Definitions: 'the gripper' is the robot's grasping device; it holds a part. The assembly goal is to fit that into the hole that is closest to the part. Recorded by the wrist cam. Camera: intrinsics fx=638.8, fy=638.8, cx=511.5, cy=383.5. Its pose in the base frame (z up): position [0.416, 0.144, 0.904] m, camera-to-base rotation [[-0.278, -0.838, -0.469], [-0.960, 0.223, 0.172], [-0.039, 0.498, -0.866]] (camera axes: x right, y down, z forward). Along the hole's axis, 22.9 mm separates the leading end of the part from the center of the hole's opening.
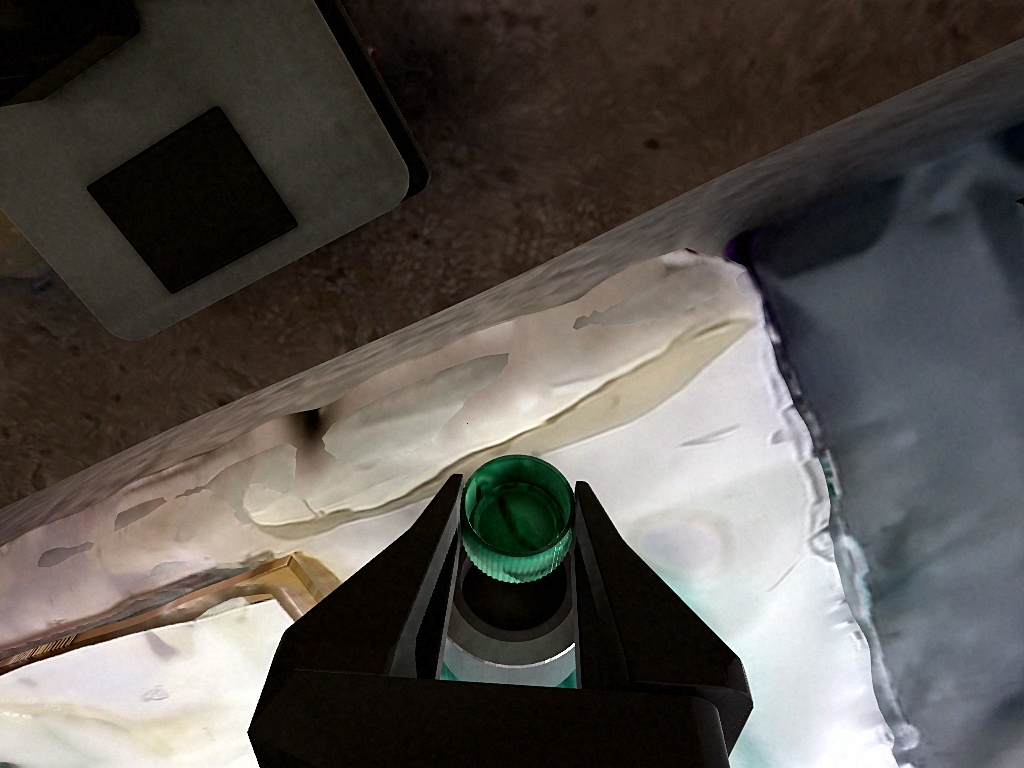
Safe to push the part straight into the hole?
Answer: No. Tilt the part's back end 5° away from the camera, pivoting on its leading end. Move the part 2.9 mm towards the camera. Then push it straight in.
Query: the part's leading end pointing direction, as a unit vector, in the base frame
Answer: [-0.88, 0.29, -0.37]
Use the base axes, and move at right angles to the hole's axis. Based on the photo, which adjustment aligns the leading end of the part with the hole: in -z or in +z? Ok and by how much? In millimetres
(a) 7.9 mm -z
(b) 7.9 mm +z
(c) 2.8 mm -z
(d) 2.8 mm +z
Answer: d
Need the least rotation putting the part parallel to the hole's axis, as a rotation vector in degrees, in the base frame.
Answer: [2, 5, 0]
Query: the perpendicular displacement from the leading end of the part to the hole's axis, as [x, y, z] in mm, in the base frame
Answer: [-0.8, 0.1, 2.8]
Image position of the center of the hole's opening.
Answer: [513, 577]
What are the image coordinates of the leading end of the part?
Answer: [516, 531]
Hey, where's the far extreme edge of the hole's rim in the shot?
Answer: [517, 530]
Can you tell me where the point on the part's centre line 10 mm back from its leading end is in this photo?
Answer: [517, 515]
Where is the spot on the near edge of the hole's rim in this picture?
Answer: [510, 630]
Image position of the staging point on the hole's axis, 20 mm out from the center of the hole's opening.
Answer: [516, 545]
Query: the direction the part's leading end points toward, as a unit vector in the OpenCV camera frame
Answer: [-0.02, 0.62, 0.78]
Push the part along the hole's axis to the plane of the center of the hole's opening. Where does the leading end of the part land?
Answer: [513, 569]
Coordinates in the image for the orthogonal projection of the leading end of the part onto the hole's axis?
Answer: [516, 540]
